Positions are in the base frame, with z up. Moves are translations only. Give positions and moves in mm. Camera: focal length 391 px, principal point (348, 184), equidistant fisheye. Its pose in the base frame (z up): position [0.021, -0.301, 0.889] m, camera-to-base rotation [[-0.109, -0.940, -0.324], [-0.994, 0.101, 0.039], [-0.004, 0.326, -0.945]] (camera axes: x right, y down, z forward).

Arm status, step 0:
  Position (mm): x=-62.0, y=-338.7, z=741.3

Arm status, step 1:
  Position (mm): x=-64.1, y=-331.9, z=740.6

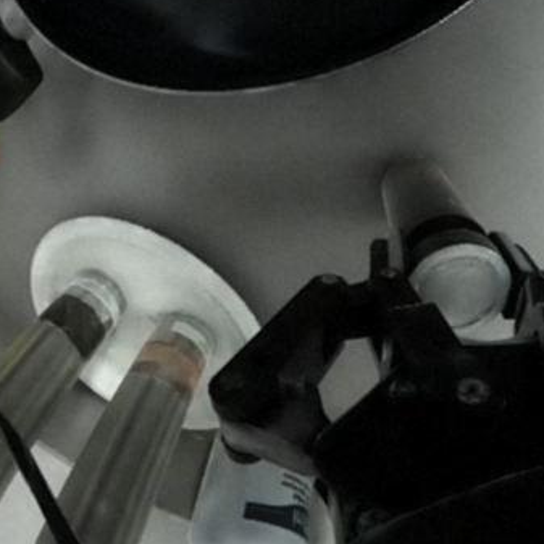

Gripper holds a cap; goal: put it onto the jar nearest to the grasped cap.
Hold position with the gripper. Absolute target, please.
x=-64.1, y=-331.9, z=740.6

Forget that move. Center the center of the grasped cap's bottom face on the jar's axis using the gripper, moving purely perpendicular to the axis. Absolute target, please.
x=-64.2, y=-332.3, z=740.6
